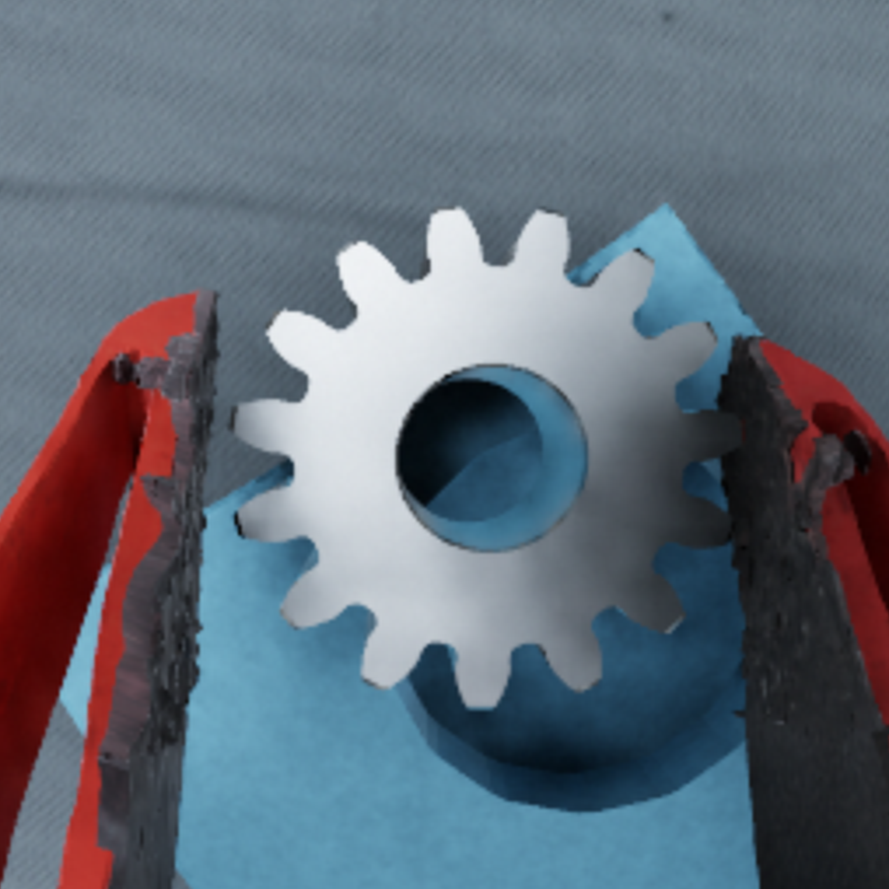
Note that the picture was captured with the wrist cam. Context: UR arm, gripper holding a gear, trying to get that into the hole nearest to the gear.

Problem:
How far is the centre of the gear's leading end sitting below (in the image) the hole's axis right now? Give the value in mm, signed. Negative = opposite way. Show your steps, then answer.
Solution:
Leading end at [469, 450], hole at [597, 620]
Gap along the axis ≈ 3.2 mm
Pushed straight in, it lands at [467, 450]
Its miss has a component of 175.8 px toward the top of the picture
Scale that way ≈ 9.23 px/mm
Offset = 175.8 / 9.23 = 19.0 mm
So: -19.0
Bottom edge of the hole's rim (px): [595, 812]
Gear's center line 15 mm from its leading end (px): [481, 454]
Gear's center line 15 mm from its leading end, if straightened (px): [476, 453]
